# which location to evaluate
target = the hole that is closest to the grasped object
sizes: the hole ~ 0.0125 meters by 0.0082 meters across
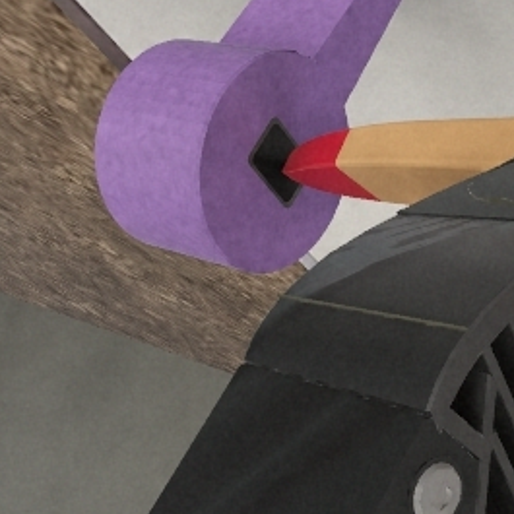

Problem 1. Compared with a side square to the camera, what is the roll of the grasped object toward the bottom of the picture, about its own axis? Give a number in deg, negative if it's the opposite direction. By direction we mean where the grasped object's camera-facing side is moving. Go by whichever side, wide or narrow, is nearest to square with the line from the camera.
-32

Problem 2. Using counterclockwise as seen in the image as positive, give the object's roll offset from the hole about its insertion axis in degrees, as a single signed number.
6

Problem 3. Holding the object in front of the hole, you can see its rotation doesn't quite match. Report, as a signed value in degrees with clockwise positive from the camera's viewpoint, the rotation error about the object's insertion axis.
-6 degrees

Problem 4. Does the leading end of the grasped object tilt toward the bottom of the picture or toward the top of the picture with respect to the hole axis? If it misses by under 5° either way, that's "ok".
down

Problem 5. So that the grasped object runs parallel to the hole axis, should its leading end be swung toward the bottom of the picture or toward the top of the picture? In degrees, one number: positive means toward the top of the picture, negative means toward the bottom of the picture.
6

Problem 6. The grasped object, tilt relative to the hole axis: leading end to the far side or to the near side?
far side

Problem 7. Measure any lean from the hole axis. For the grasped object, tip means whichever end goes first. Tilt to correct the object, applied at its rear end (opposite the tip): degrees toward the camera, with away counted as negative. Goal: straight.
-16°

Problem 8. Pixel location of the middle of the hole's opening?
(281, 163)

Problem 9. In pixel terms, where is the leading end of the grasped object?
(292, 166)

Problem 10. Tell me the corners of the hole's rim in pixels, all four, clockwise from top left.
(275, 120), (310, 166), (287, 205), (250, 160)

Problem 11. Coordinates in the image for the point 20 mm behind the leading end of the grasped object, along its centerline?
(369, 165)

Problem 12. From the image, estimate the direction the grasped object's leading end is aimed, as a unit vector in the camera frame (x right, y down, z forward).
[-0.66, -0.02, 0.75]

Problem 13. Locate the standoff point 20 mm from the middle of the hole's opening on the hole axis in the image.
(379, 182)

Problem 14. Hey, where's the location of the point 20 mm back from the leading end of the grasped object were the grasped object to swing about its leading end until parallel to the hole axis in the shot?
(392, 185)

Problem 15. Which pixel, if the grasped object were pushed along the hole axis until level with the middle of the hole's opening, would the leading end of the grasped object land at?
(281, 164)

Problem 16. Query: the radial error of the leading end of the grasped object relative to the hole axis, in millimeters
0 mm
